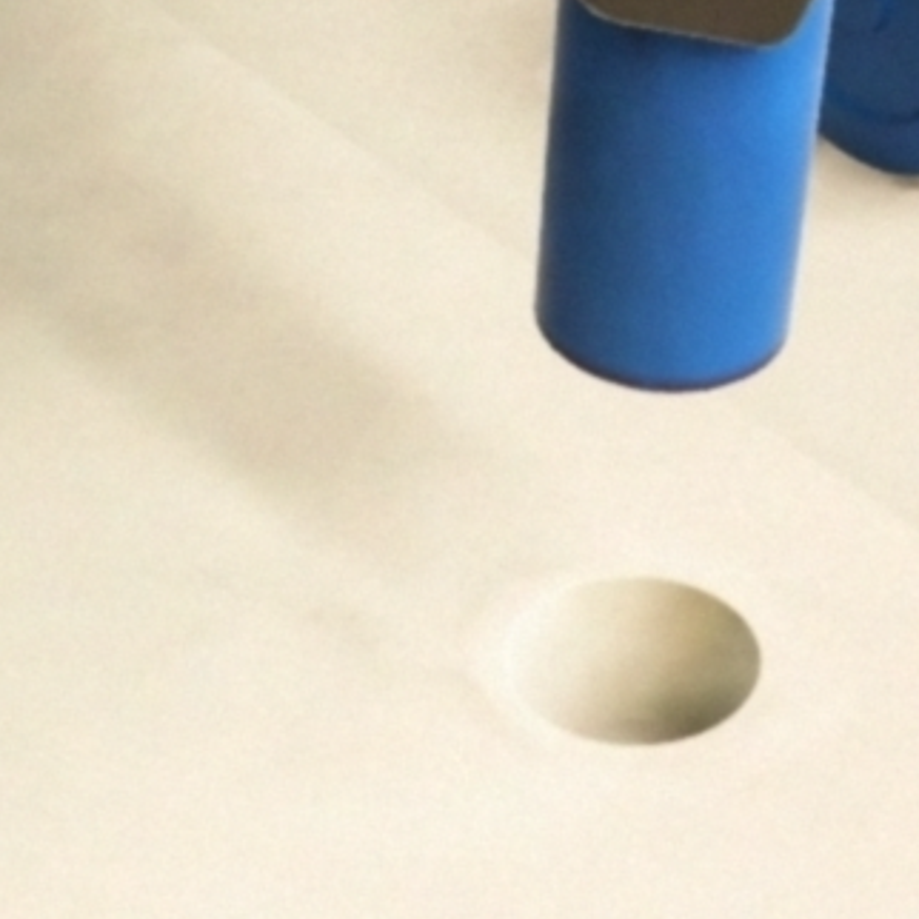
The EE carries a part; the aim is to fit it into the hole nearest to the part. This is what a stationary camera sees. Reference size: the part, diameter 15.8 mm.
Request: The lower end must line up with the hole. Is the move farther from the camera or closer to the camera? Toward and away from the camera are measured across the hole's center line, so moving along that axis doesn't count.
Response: farther
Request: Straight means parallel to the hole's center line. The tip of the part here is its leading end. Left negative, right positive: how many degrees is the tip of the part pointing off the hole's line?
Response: -4°
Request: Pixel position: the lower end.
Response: (661, 319)
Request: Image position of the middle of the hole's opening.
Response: (632, 657)
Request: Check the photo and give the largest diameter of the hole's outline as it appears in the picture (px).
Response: 250
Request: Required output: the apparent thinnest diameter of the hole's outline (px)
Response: 168
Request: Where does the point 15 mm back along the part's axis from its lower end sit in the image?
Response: (682, 117)
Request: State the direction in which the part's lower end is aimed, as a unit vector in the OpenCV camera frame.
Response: [-0.02, 0.75, 0.66]
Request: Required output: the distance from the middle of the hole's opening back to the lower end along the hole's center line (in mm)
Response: 33.6
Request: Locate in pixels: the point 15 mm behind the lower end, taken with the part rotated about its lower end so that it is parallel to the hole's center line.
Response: (665, 118)
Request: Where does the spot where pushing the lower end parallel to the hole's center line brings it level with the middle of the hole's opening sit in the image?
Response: (652, 714)
